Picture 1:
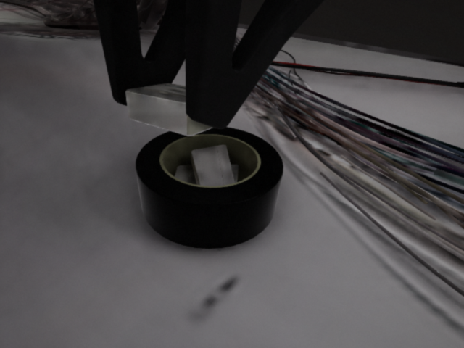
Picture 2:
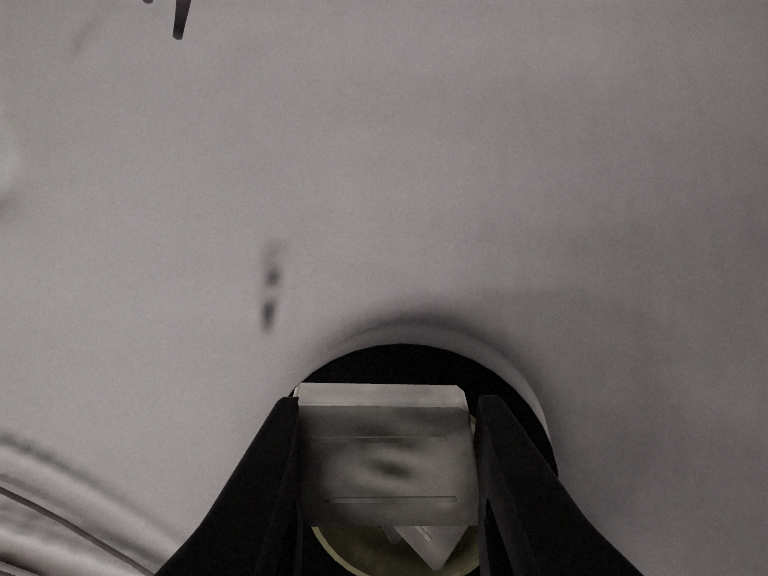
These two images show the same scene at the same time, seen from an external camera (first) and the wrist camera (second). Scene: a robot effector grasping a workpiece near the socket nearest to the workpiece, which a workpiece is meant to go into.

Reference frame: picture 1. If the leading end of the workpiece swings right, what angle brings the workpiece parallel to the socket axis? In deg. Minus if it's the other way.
0
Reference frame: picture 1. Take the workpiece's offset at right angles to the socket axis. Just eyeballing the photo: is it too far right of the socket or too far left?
It's too far left.
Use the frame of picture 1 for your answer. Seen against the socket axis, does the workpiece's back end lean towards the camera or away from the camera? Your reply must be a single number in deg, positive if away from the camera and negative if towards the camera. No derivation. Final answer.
10
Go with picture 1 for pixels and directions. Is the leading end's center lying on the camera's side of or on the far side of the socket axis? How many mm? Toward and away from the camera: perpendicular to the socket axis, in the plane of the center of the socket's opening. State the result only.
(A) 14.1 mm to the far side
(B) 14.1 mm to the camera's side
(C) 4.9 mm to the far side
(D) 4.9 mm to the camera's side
B
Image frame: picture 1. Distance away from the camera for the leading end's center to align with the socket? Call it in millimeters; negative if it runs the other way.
14.1
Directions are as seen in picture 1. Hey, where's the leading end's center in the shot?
(177, 119)
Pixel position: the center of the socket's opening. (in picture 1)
(211, 156)
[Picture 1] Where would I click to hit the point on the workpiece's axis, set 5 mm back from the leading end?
(176, 103)
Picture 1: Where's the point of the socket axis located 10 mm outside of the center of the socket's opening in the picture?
(211, 134)
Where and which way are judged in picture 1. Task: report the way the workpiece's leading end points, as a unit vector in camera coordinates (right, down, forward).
[-0.04, 0.90, 0.43]
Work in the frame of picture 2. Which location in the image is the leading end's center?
(389, 440)
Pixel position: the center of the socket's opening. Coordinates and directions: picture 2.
(405, 492)
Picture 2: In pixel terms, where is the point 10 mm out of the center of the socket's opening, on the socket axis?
(400, 515)
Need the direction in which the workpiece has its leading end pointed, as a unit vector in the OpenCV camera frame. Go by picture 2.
[-0.01, -0.29, 0.96]
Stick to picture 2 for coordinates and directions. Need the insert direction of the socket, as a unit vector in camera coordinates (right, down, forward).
[0.11, -0.16, 0.98]
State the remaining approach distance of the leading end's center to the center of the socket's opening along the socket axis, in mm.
22.0 mm
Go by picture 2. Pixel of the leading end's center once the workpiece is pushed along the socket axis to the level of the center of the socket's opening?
(401, 399)
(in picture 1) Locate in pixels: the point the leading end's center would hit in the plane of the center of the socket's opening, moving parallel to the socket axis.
(180, 178)
